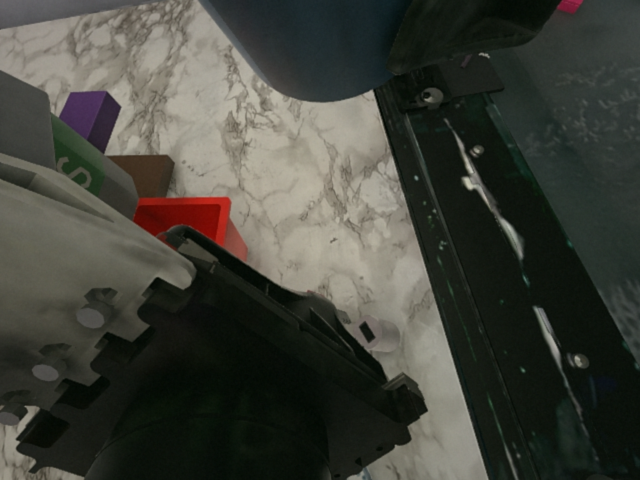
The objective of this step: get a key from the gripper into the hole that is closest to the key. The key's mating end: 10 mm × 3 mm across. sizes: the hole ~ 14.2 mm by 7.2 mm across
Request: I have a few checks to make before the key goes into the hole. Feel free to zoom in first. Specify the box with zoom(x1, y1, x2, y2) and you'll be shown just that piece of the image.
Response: zoom(300, 270, 400, 370)
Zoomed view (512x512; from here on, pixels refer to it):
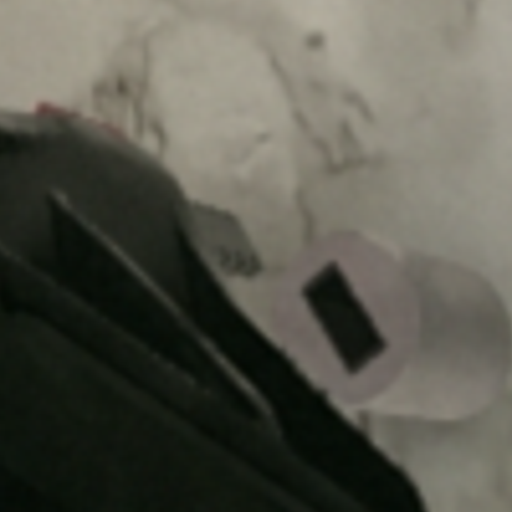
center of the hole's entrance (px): (342, 317)
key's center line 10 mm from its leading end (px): (216, 238)
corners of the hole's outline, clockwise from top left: (304, 294), (335, 267), (381, 341), (349, 368)
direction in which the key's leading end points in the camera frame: [0.59, 0.35, 0.73]
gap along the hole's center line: 33 mm
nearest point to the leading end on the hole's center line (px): (232, 294)
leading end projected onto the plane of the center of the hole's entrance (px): (359, 276)
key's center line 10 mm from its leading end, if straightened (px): (215, 239)

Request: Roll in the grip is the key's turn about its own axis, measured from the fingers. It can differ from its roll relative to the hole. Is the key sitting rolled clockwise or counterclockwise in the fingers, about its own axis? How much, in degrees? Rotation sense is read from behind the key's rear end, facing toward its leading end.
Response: counterclockwise, 1 deg

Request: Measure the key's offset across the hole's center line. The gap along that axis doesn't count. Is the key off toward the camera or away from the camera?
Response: toward the camera

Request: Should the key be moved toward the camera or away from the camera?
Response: away from the camera

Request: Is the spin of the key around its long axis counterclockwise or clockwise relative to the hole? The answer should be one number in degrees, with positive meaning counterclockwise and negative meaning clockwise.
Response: -1

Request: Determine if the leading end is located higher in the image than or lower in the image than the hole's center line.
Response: higher

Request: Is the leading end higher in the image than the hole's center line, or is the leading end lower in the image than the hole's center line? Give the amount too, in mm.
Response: higher, 7 mm
